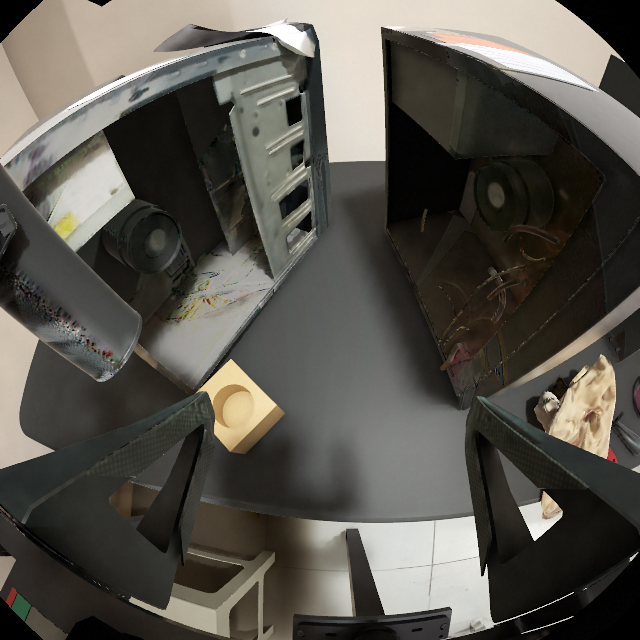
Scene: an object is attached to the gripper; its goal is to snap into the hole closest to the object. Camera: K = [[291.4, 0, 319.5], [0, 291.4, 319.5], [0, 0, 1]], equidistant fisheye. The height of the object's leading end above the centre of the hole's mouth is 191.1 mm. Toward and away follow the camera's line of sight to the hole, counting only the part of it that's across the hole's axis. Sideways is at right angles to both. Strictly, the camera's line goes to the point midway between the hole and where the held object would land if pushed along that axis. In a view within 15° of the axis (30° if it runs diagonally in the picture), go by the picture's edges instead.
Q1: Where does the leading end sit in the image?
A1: [116, 345]
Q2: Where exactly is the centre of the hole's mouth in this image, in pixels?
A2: [232, 405]
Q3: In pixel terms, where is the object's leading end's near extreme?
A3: [130, 357]
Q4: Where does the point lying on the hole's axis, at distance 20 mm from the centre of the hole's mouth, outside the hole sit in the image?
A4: [226, 402]
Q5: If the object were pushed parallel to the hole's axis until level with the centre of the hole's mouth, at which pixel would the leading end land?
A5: [220, 409]
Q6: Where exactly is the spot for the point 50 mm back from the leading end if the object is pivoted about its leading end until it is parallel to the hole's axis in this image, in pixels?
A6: [64, 307]
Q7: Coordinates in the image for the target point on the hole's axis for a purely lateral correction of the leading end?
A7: [135, 339]
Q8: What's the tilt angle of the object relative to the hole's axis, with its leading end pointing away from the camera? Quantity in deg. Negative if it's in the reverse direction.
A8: -17
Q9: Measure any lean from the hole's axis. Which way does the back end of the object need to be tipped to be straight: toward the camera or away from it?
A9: The back end needs to be tipped toward the camera.
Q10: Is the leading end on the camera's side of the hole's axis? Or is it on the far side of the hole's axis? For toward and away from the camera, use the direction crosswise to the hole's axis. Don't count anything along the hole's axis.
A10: far side
